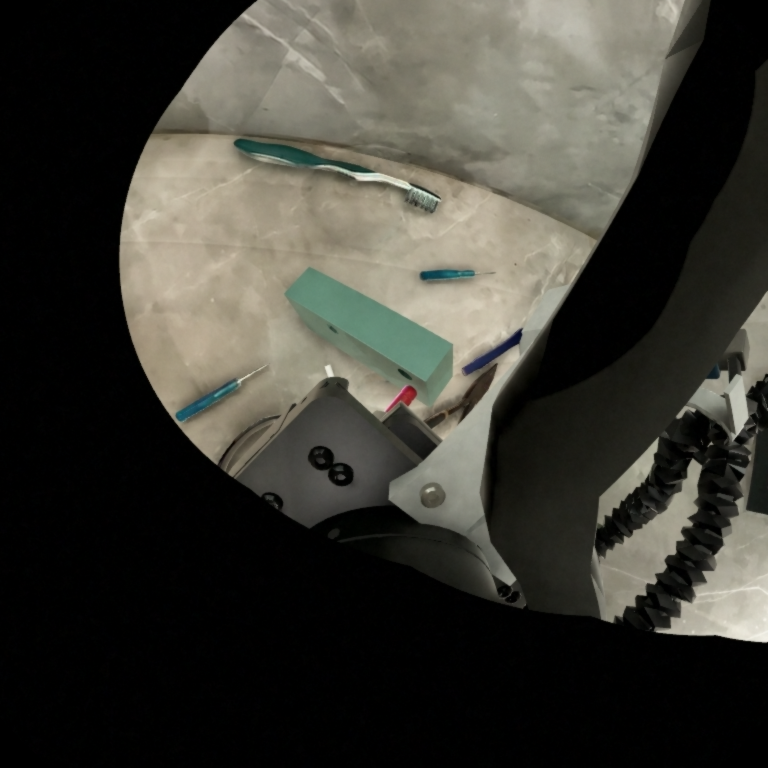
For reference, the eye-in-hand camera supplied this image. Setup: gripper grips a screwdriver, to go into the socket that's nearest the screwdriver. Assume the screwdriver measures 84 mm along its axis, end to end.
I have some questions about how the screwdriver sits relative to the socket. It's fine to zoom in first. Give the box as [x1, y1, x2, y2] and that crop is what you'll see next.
[360, 340, 460, 440]
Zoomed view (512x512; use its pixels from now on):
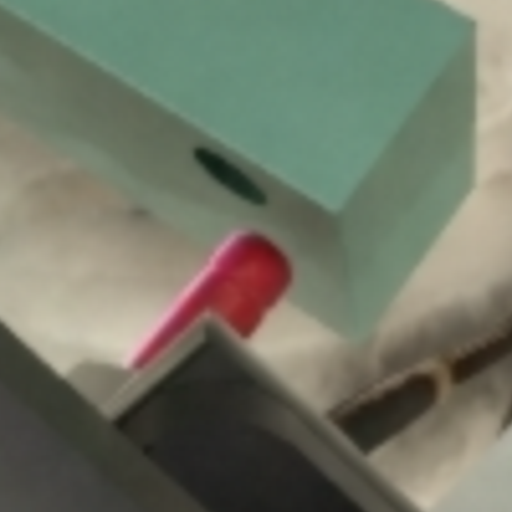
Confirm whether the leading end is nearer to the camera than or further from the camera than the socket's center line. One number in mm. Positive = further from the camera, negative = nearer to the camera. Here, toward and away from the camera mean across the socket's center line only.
-2.3
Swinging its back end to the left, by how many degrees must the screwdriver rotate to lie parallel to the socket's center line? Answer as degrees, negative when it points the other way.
-2
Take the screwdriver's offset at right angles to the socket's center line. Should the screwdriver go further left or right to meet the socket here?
left
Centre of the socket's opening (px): (229, 176)
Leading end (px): (274, 244)
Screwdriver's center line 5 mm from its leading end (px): (244, 280)
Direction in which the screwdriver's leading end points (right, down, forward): [0.63, -0.76, 0.12]
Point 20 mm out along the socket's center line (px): (116, 325)
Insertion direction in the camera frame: [0.60, -0.78, 0.19]
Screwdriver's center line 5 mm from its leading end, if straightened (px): (246, 281)
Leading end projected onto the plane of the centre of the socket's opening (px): (293, 218)
